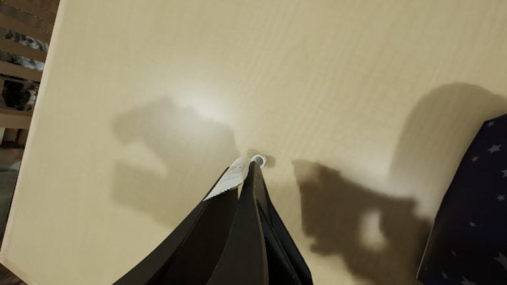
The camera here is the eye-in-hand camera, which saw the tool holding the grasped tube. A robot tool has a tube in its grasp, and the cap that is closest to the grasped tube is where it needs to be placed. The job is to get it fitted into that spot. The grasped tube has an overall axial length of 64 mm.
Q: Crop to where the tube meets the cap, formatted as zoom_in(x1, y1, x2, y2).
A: zoom_in(200, 100, 300, 200)
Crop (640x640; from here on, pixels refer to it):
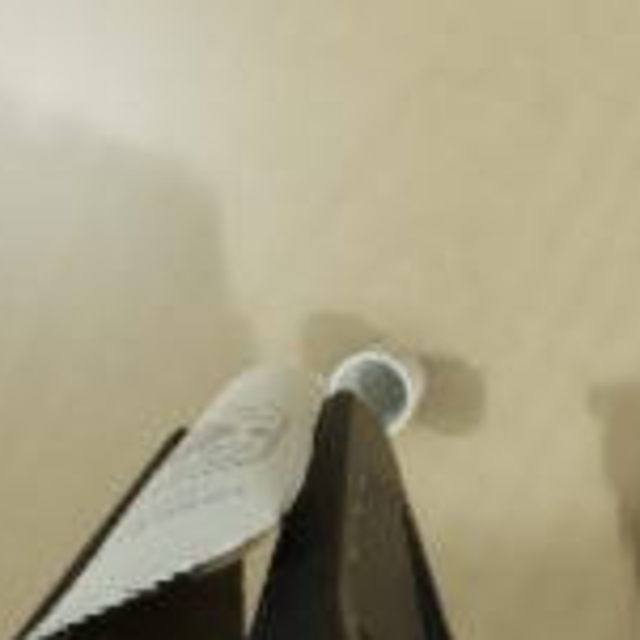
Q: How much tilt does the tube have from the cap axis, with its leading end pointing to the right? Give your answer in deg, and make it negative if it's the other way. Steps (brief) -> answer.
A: Leading end at (309, 394)
50 mm back along its center line: (192, 528)
If it were straight, that would be at (179, 476)
The difference has a component of 11.8 px to the right
At about 10.3 px/mm, that's 11.8 / 10.3 = 1.1 mm
Its tail end leans asin(1.1 / 50) = 1° that way, so its leading end points to the left
Final answer: -1
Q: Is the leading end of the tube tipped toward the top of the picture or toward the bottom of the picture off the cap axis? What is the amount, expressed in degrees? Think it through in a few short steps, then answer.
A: Leading end at (309, 394)
50 mm back along its center line: (192, 528)
If it were straight, that would be at (179, 476)
The difference has a component of 51.7 px toward the bottom of the picture
At about 10.74 px/mm, that's 51.7 / 10.74 = 4.8 mm
Its tail end leans asin(4.8 / 50) = 6° that way, so its leading end points toward the top of the picture
Final answer: up, 6 degrees
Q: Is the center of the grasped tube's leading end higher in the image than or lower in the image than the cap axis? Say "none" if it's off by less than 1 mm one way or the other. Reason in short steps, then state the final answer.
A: Leading end at (309, 394), cap at (370, 395)
Gap along the axis ≈ 45.5 mm
Pushed straight in, it lands at (371, 355)
Its miss has a component of 40.0 px toward the top of the picture
Scale that way ≈ 5.68 px/mm
Offset = 40.0 / 5.68 = 7.0 mm
Final answer: higher
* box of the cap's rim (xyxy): [335, 359, 406, 431]
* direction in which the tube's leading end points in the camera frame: [0.19, -0.14, 0.97]
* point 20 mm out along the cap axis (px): (347, 414)
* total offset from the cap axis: 7.0 mm
